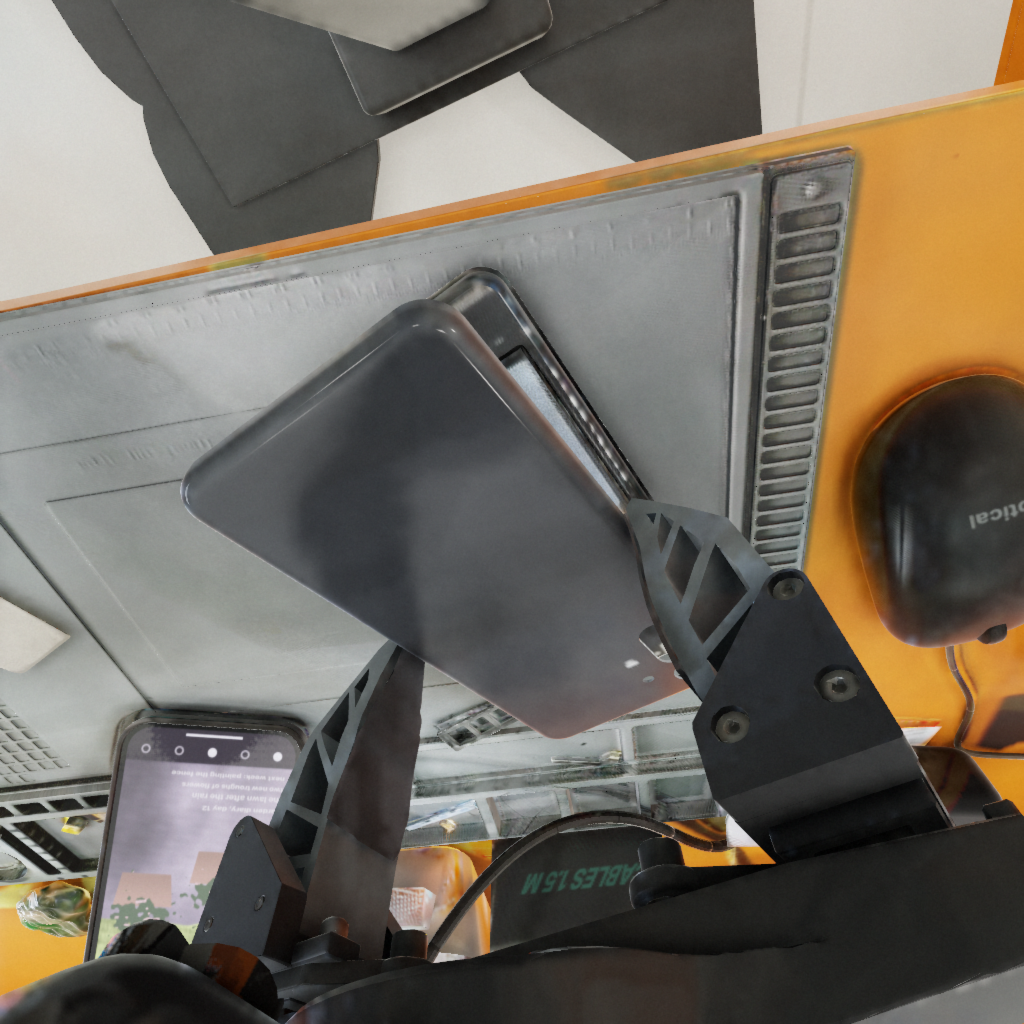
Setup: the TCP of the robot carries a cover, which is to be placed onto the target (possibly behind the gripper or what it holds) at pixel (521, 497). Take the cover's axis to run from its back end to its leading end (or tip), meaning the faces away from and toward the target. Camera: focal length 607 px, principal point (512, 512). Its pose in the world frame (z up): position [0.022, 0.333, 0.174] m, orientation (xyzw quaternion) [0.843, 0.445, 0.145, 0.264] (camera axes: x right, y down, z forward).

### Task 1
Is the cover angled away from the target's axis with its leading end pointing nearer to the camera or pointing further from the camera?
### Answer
Nearer
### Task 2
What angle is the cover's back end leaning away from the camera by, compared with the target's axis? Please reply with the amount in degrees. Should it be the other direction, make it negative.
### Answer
9
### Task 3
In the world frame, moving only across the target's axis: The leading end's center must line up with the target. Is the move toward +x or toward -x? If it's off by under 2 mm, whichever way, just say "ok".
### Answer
-x
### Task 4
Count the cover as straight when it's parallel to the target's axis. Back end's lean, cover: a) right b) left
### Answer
a
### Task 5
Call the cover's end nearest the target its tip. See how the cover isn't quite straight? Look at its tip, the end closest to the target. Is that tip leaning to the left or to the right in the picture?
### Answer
Left
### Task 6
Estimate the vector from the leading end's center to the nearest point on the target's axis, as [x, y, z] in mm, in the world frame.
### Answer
[-4.8, 6.3, 0.0]
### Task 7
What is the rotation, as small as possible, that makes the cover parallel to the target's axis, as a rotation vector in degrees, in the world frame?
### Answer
[0, -10, 0]
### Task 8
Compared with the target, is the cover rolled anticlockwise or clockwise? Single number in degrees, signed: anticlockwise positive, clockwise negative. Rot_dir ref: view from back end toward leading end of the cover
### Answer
1
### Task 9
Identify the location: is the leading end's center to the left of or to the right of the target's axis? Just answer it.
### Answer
Left
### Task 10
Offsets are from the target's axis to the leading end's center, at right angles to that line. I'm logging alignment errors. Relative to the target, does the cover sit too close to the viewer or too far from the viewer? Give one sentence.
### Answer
It sits too far from the viewer.
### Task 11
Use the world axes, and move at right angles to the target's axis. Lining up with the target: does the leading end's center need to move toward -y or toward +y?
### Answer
+y
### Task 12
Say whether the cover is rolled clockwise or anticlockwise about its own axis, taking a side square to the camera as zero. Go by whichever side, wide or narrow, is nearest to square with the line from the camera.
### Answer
Anticlockwise
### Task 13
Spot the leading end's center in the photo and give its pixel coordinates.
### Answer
(514, 585)
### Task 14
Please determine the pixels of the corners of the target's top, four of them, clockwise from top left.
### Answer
(375, 451), (524, 353), (652, 538), (518, 605)
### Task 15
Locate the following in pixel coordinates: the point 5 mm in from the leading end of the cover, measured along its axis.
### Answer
(516, 599)
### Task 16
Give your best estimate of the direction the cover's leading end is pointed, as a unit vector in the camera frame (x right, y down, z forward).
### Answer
[-0.11, -0.69, 0.72]
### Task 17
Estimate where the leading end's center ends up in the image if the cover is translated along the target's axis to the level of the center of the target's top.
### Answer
(513, 516)
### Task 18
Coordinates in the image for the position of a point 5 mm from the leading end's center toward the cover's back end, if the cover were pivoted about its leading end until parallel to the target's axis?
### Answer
(515, 597)
